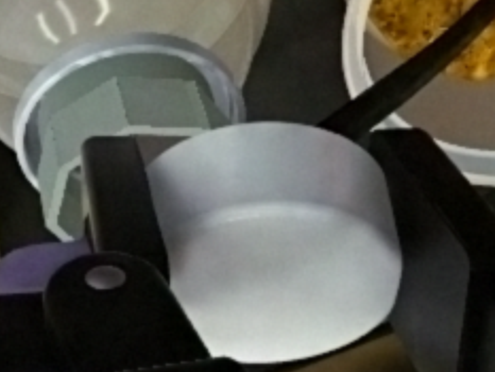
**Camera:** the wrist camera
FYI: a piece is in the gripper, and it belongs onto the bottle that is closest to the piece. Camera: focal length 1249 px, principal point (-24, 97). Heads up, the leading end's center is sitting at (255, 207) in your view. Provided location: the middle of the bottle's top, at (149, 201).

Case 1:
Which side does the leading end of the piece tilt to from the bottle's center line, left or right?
Right
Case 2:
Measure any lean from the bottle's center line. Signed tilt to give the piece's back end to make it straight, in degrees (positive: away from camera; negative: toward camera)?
-3°
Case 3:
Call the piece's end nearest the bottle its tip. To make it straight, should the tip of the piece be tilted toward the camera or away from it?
The tip should be tilted 3° away from the camera.
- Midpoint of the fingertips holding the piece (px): (247, 196)
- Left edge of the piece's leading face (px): (129, 227)
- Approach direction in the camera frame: [-0.10, -0.64, 0.77]
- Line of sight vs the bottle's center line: 46 deg
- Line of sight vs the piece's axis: 52 deg
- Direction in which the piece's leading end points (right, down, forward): [0.06, -0.72, 0.69]
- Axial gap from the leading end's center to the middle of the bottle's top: 5 mm
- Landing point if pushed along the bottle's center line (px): (244, 179)
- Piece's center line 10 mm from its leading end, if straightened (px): (276, 263)
